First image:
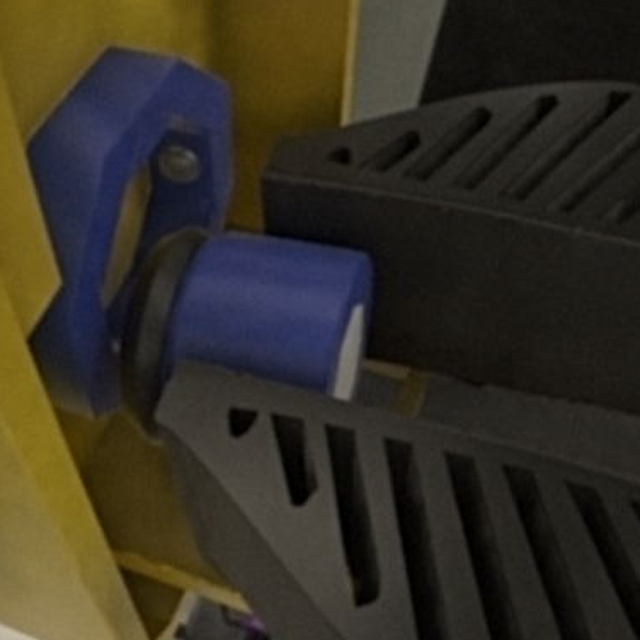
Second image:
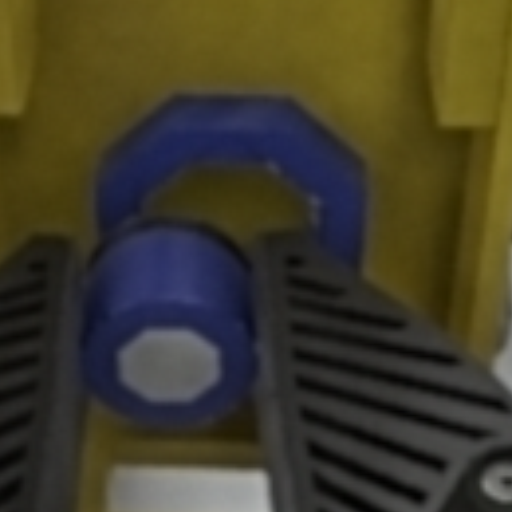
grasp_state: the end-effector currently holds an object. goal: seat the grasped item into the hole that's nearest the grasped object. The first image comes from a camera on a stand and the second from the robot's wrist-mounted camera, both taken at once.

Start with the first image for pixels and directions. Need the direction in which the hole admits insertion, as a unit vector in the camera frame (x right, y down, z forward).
[-0.94, -0.31, 0.16]

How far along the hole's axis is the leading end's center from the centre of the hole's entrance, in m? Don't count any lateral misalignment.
0.0025 m

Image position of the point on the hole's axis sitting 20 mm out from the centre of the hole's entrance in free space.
(352, 294)

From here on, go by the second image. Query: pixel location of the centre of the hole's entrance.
(229, 236)

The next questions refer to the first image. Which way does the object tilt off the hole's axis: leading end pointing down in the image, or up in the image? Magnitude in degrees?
down, 5.9°

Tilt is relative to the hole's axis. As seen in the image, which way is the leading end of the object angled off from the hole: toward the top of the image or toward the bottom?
bottom

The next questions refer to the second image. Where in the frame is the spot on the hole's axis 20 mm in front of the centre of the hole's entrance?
(224, 342)

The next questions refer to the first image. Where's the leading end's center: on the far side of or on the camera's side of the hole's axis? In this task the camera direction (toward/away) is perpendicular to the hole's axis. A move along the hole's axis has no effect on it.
camera's side

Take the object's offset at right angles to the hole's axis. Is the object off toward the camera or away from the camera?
toward the camera

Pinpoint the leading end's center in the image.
(157, 332)

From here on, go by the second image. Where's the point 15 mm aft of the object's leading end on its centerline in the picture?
(168, 342)

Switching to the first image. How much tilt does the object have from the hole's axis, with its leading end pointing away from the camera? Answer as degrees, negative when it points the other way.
0.7

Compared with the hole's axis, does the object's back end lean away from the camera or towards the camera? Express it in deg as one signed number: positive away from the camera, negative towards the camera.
-0.7

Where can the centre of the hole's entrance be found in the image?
(163, 243)

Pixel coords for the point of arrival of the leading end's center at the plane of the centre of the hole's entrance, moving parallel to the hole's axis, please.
(134, 325)

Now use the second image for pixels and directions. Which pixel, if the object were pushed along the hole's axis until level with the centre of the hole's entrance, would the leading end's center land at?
(168, 256)

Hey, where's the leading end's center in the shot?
(167, 269)
